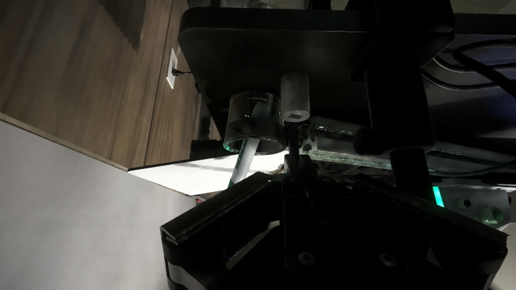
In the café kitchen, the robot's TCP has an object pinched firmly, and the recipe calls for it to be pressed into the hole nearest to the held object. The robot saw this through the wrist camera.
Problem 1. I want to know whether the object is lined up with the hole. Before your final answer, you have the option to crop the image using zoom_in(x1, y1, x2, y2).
zoom_in(240, 90, 340, 190)
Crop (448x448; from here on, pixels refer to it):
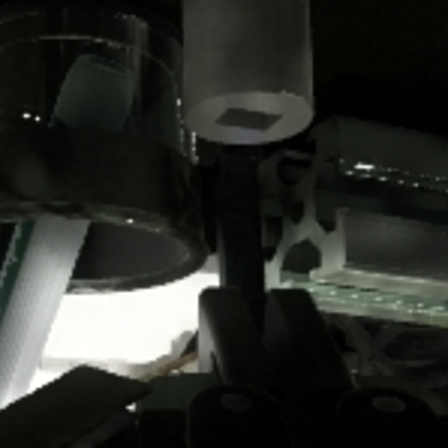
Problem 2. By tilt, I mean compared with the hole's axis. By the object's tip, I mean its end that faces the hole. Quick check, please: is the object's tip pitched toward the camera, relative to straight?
No
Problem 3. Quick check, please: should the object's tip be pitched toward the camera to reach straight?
Yes
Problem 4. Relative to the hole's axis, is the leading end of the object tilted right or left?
Left
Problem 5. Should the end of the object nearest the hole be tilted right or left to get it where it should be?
right
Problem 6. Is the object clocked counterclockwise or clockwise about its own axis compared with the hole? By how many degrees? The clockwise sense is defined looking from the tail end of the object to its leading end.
Can't tell exactly from this view: probably between 15° clockwise and 20° counterclockwise. I'd look again from closer, or from another side.
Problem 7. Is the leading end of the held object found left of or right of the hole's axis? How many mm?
Left, 2.7 mm
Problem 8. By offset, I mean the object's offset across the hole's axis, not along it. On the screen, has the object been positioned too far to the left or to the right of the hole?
It has been positioned too far to the left.
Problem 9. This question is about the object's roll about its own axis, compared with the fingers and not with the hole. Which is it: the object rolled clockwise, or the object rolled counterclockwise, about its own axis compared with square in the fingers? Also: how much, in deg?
Unclear from this view: probably between 37° clockwise and 1° clockwise. A closer look or another angle would help.
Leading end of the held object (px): [234, 160]
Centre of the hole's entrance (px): [248, 119]
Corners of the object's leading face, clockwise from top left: [218, 152], [257, 157], [250, 169], [212, 164]
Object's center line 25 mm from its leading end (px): [241, 276]
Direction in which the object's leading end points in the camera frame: [0.03, -0.86, 0.50]
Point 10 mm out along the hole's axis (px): [249, 168]
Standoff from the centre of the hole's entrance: 8.3 mm
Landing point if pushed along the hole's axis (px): [234, 120]
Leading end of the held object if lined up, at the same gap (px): [248, 159]
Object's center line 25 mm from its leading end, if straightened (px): [237, 288]
